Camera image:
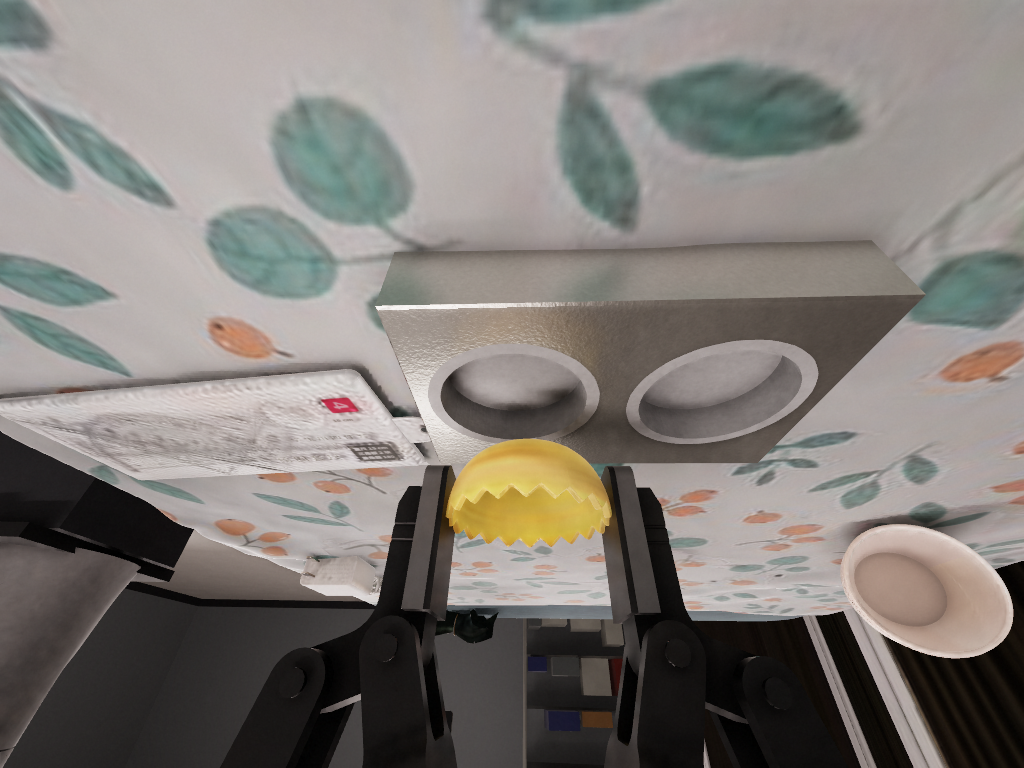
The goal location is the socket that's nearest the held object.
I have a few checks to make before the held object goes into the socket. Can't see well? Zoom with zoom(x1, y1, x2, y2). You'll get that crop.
zoom(400, 310, 680, 590)
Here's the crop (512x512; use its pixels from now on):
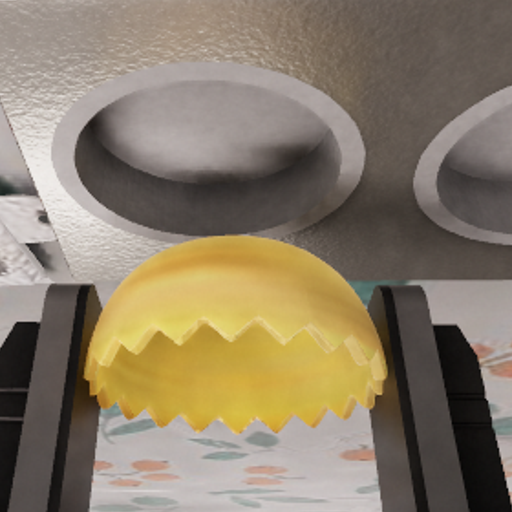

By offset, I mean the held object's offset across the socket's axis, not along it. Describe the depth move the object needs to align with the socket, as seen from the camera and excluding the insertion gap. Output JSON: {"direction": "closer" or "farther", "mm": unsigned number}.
{"direction": "closer", "mm": 9}

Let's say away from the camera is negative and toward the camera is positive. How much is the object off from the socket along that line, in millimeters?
-9 mm

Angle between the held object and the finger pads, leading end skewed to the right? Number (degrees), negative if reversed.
0

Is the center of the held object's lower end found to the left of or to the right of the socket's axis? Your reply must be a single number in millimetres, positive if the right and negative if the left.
+5

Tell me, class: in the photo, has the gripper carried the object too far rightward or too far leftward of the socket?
It has carried it too far rightward.

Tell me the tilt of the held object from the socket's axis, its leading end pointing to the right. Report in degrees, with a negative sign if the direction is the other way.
0
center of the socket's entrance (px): (207, 169)
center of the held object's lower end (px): (233, 269)
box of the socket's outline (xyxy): [74, 80, 341, 236]
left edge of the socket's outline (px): (75, 168)
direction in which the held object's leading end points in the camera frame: [0.02, -0.79, 0.61]
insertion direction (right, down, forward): [0.02, -0.79, 0.62]
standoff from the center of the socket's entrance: 15 mm
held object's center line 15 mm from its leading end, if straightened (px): (233, 353)
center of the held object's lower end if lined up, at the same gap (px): (205, 243)
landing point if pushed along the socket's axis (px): (232, 197)
